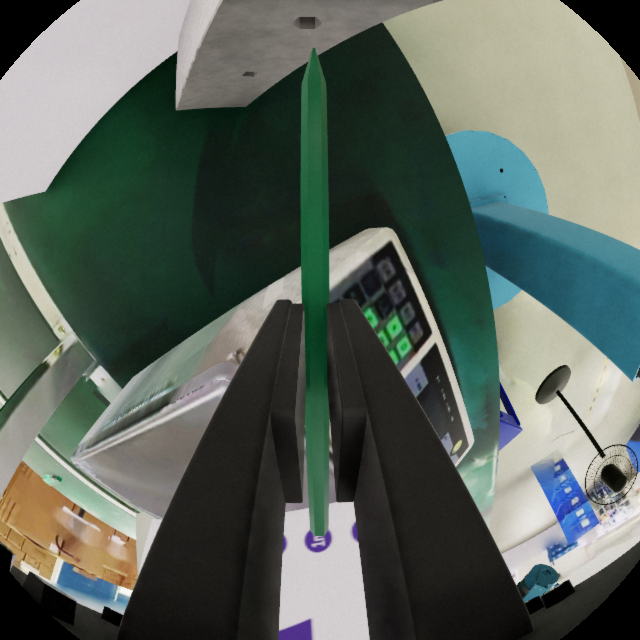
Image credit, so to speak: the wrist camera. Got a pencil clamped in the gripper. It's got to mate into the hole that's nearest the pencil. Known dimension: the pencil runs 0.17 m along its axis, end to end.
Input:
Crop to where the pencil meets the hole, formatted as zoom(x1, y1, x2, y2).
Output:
zoom(260, 0, 390, 130)
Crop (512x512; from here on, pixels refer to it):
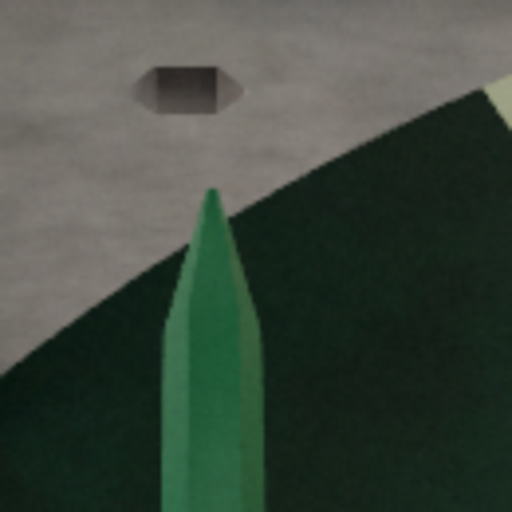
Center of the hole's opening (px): (186, 91)
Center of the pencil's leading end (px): (212, 191)
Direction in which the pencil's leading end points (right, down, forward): [-0.01, -0.99, -0.17]
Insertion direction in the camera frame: [-0.01, -0.87, -0.48]
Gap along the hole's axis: 9.6 mm
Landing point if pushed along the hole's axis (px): (211, 105)
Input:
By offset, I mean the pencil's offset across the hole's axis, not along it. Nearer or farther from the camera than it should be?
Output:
farther
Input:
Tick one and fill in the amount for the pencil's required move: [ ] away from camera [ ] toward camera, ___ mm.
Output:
Toward camera, 2.6 mm
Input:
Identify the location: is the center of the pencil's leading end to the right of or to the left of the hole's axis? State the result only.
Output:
Right
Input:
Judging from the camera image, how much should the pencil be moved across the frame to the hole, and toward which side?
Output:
2.0 mm toward the left
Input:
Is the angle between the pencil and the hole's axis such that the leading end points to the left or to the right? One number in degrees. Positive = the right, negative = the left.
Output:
1
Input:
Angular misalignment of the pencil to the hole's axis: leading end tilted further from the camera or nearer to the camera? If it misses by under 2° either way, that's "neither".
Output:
Further
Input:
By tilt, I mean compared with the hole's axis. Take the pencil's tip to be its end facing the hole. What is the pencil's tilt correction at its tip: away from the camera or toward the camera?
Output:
The tip needs 19° toward the camera.
